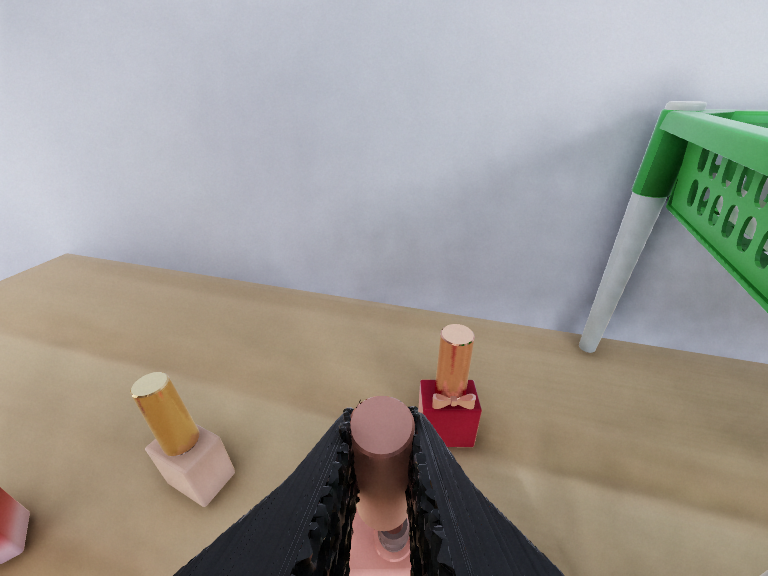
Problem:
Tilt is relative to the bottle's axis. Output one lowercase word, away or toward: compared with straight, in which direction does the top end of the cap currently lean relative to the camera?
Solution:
toward

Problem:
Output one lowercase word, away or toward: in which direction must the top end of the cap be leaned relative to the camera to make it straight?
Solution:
away

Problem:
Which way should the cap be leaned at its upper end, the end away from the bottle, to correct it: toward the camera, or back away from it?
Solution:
Back away from it

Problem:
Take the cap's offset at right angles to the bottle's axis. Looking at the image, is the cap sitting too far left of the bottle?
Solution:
Yes

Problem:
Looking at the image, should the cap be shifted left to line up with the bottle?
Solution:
No

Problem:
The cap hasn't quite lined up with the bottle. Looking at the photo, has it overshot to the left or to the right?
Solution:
It has overshot to the left.

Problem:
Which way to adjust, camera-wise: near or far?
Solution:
Far.

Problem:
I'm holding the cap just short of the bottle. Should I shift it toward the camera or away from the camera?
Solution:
I should shift it away from the camera.
